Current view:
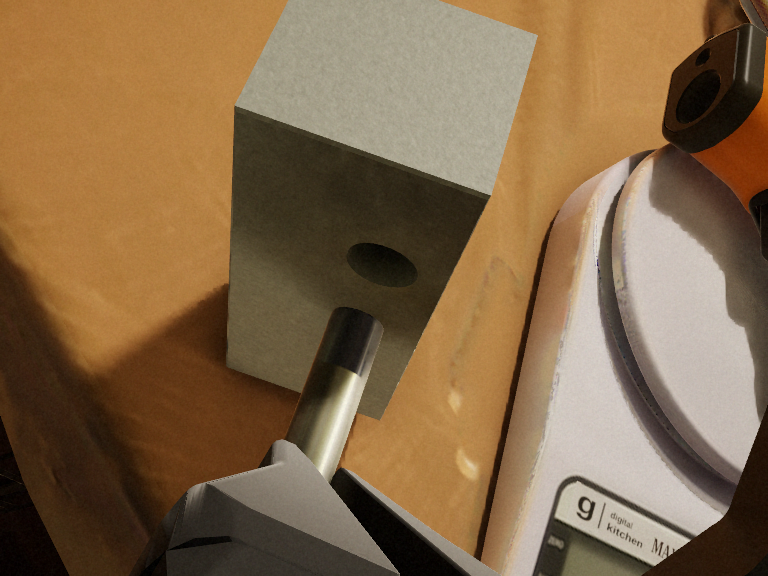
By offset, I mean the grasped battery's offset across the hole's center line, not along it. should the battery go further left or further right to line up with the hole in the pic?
further right
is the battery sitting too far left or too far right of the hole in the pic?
too far left
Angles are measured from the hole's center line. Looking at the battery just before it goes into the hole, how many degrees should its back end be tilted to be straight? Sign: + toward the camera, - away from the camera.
+2°
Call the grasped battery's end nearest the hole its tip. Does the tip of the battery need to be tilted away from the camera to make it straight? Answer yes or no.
yes
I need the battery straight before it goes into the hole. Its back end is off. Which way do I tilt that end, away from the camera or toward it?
Toward the camera.
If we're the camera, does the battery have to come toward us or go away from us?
toward us
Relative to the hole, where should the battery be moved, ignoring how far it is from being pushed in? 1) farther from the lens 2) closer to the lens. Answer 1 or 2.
2
